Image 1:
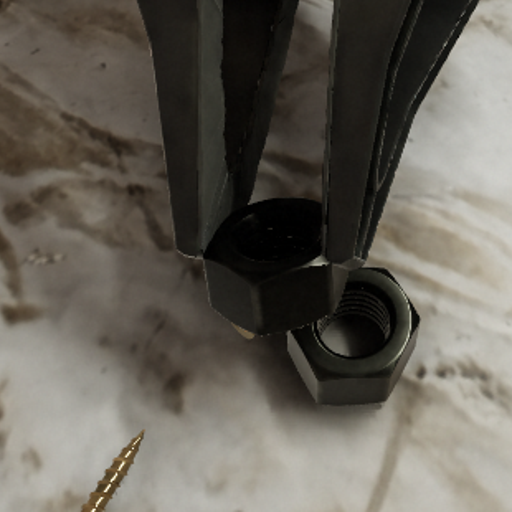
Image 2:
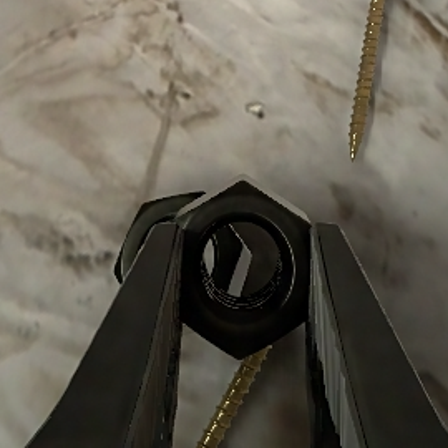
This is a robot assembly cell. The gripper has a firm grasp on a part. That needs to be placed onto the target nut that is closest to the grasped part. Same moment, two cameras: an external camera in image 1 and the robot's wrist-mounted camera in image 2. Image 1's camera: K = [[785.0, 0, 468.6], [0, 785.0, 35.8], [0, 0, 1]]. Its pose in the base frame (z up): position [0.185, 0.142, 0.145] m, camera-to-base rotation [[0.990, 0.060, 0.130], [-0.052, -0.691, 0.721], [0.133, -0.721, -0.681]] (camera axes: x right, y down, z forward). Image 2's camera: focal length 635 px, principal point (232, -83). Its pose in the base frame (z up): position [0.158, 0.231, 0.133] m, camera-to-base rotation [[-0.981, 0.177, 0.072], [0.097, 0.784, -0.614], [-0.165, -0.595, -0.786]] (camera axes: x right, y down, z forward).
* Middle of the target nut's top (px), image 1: (355, 318)
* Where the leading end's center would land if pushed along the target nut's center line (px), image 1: (284, 308)
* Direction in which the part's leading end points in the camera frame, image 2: [0.02, 0.28, 0.96]
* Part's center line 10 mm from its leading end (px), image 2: (241, 265)
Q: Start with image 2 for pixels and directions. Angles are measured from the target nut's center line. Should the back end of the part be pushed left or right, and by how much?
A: Left, 7.9°
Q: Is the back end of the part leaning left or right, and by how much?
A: Right, 7.9°
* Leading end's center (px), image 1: (283, 289)
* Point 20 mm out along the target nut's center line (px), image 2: (145, 234)
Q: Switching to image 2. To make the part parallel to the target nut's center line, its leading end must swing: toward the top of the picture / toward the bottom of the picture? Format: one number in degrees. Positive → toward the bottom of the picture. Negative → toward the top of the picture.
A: 20.8
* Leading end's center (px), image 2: (241, 250)
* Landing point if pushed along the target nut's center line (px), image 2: (247, 257)
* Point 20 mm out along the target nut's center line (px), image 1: (359, 258)
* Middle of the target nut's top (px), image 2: (176, 257)
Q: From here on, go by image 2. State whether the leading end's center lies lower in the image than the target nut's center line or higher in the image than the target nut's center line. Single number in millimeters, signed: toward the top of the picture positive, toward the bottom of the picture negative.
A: 0
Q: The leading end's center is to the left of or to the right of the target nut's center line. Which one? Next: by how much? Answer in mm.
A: 13 mm right
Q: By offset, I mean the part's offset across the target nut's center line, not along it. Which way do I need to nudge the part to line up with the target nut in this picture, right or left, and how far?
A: Left, 13 mm
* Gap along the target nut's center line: 7 mm
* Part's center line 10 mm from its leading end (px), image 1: (277, 241)
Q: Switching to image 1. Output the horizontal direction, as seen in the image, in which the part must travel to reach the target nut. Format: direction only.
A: right
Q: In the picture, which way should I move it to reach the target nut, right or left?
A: right
